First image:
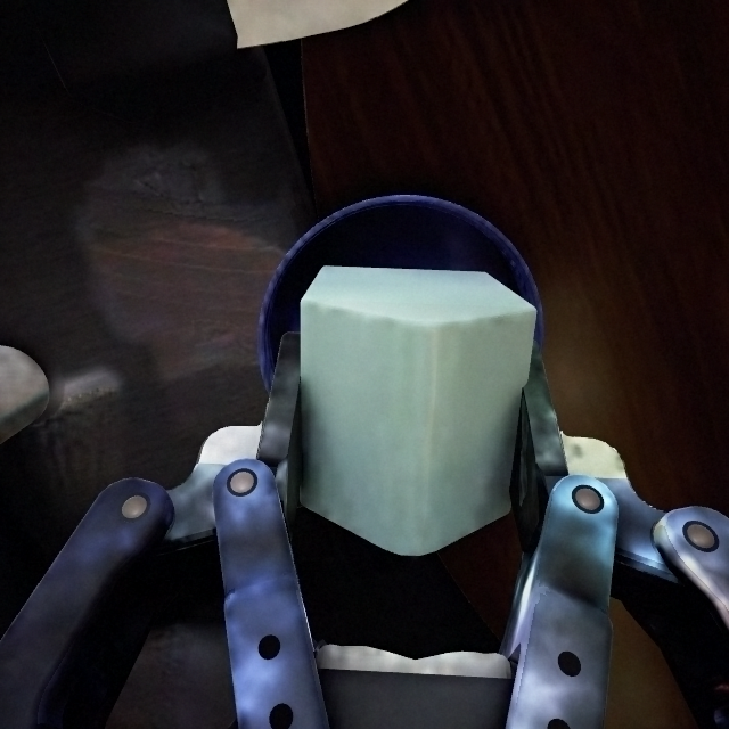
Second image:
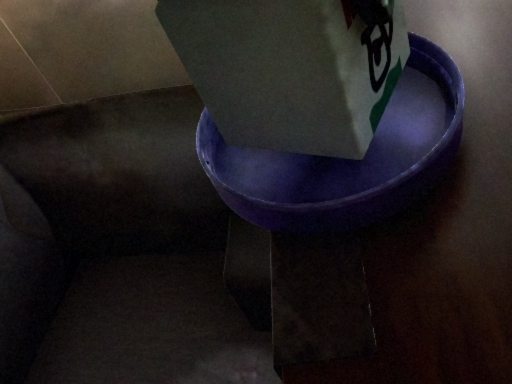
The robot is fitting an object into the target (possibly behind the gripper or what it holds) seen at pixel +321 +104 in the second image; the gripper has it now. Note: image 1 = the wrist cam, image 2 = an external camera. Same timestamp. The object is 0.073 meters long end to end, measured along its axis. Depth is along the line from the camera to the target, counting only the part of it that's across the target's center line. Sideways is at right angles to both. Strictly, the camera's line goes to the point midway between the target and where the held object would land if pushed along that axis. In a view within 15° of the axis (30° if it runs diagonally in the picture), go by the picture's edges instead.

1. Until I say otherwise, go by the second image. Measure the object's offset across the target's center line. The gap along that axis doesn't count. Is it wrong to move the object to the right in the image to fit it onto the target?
No
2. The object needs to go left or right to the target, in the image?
Right
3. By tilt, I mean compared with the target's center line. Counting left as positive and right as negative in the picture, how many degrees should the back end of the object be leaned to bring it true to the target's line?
-3°
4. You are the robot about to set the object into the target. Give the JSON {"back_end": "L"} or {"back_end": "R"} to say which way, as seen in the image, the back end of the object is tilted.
{"back_end": "L"}
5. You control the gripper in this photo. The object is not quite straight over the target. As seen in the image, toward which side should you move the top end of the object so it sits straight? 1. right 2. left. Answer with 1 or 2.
1
